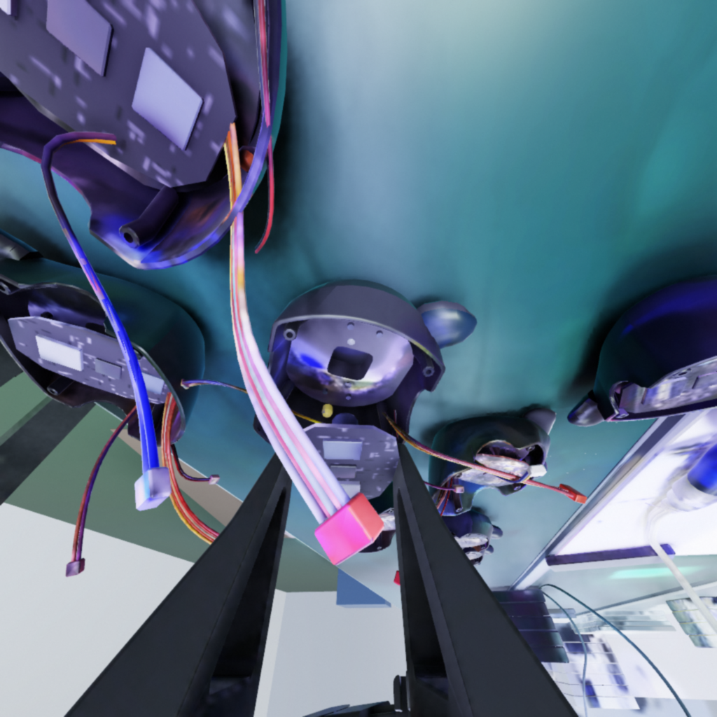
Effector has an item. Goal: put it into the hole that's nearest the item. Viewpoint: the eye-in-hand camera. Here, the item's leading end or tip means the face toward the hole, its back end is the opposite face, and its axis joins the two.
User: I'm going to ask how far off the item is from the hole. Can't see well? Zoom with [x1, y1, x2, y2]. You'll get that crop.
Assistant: [260, 310, 450, 500]
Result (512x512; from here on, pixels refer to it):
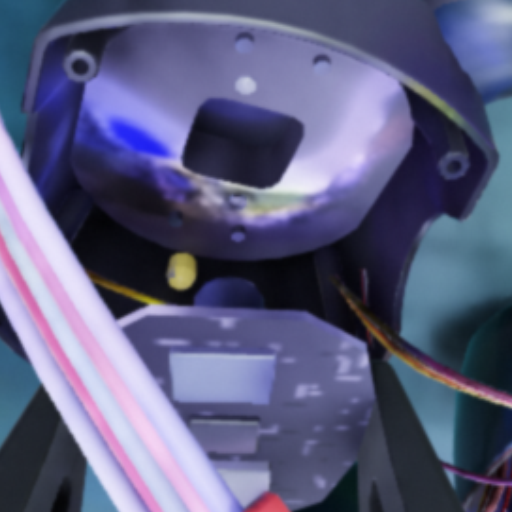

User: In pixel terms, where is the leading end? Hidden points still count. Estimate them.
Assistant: (229, 294)

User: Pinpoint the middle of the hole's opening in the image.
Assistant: (241, 146)

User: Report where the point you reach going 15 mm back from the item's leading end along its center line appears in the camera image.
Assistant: (226, 375)

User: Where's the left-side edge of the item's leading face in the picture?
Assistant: (194, 292)

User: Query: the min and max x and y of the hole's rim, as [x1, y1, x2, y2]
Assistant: [175, 91, 312, 193]

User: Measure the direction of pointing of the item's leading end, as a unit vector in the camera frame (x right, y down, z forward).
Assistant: [0.00, -0.68, 0.74]

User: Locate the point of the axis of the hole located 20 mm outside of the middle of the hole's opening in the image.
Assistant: (237, 226)

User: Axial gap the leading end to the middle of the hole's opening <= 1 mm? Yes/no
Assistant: no

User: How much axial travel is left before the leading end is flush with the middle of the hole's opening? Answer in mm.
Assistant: 27.7 mm

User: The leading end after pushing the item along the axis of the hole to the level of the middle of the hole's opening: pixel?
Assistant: (236, 178)

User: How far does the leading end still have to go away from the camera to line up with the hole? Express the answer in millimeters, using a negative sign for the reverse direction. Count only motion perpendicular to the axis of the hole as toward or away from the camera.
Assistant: -9.0

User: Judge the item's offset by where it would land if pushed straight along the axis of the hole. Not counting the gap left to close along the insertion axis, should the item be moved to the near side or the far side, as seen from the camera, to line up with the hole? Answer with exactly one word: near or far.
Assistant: near

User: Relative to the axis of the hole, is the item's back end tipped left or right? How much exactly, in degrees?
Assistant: 1 deg right
